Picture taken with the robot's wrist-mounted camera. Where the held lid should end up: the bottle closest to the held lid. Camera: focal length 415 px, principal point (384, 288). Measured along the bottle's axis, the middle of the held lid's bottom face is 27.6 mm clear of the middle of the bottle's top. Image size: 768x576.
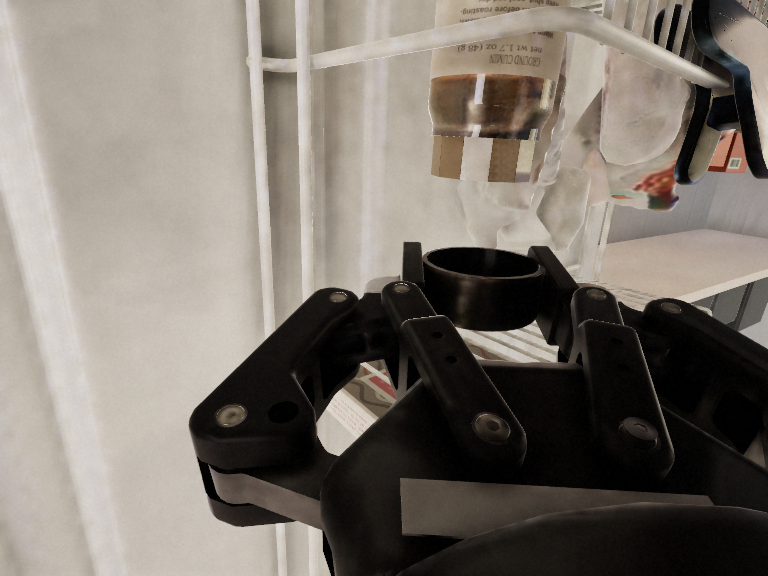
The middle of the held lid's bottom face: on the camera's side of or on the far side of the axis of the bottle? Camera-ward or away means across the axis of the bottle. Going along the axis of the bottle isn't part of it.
Camera's side
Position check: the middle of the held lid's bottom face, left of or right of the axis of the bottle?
Right
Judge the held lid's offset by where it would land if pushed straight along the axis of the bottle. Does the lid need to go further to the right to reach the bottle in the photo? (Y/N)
N
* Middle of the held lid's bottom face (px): (481, 260)
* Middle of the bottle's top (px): (479, 177)
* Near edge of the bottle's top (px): (478, 181)
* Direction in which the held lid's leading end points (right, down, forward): [0.03, -0.94, -0.33]
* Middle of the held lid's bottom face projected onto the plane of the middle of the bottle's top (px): (492, 182)
